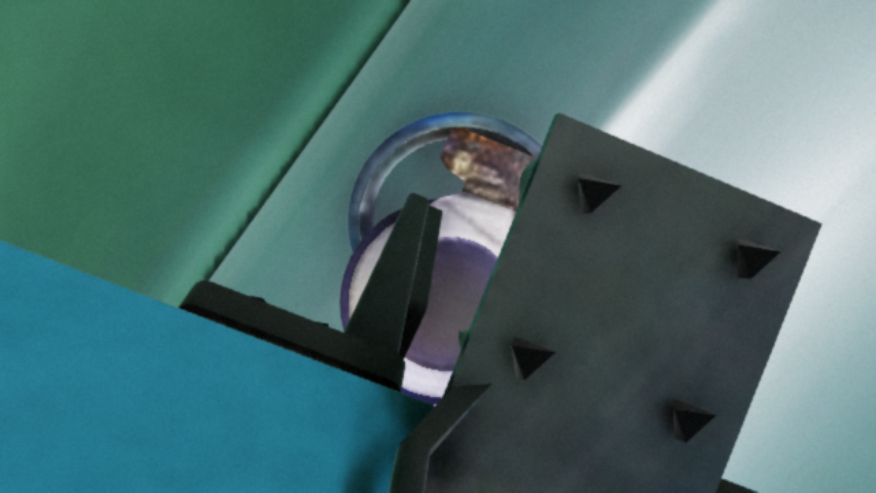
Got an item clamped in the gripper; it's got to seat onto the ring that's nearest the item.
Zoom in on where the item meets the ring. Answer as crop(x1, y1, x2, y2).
crop(210, 0, 640, 430)
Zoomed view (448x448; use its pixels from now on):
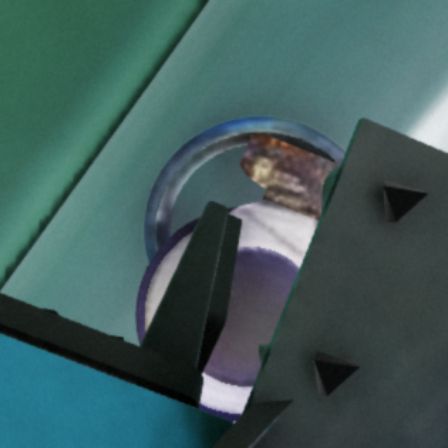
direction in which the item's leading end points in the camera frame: [-0.02, -0.22, 0.98]
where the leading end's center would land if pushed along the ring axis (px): [257, 254]

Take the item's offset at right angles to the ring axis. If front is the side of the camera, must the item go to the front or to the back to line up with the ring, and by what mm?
To the front, 4.1 mm.

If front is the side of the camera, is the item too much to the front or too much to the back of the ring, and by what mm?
Too much to the back, 4.1 mm.
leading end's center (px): [260, 282]
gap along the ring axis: 15.8 mm
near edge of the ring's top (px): [250, 120]

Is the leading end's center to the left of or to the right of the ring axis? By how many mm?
left, 0.9 mm

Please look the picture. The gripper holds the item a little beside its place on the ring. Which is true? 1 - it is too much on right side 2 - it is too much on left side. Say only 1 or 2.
2
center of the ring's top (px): [260, 236]
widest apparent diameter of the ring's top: 232 px
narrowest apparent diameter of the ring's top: 220 px

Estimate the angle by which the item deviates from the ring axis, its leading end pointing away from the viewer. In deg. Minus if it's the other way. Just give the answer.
7

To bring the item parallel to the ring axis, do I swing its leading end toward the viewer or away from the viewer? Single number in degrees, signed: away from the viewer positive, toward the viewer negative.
-7
